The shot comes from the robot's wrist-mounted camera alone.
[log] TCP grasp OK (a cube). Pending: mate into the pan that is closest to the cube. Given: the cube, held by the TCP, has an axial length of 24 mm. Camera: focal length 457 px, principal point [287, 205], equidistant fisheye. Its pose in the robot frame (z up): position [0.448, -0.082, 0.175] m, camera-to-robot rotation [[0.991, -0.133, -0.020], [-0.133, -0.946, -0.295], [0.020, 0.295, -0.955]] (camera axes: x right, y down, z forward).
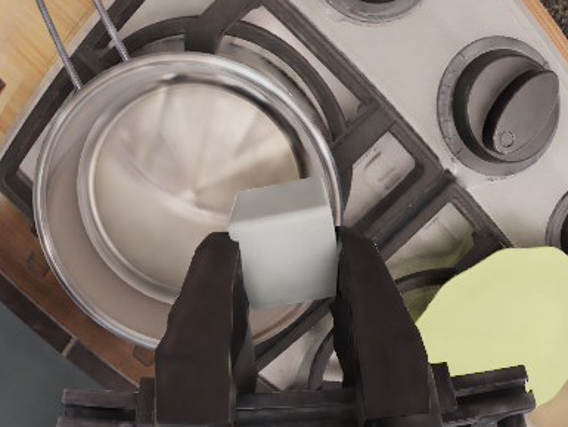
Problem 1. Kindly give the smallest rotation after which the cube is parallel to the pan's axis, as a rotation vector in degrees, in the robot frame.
[-1, 0, 0]

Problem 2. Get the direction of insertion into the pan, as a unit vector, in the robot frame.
[0.00, 0.00, -1.00]

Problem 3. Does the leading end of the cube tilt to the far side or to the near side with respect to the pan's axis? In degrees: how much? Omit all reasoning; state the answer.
1° to the near side

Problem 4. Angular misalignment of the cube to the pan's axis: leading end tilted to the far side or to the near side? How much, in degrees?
1° to the near side

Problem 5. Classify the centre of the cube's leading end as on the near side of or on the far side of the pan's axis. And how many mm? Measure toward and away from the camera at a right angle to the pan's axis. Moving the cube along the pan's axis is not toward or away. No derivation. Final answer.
10.7 mm to the near side

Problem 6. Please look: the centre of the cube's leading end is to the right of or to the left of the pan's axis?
right

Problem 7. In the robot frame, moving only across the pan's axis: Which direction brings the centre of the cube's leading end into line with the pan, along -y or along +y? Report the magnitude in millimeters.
3.2 mm +y

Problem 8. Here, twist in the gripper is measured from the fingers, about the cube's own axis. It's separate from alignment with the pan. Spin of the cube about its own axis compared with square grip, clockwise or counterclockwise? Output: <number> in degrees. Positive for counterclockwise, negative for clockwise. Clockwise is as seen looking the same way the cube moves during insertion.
9
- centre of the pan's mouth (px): [178, 220]
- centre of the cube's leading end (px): [286, 222]
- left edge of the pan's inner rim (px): [43, 177]
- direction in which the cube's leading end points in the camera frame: [-0.02, -0.32, 0.95]
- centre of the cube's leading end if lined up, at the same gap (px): [174, 226]
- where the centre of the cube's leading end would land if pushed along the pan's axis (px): [286, 216]
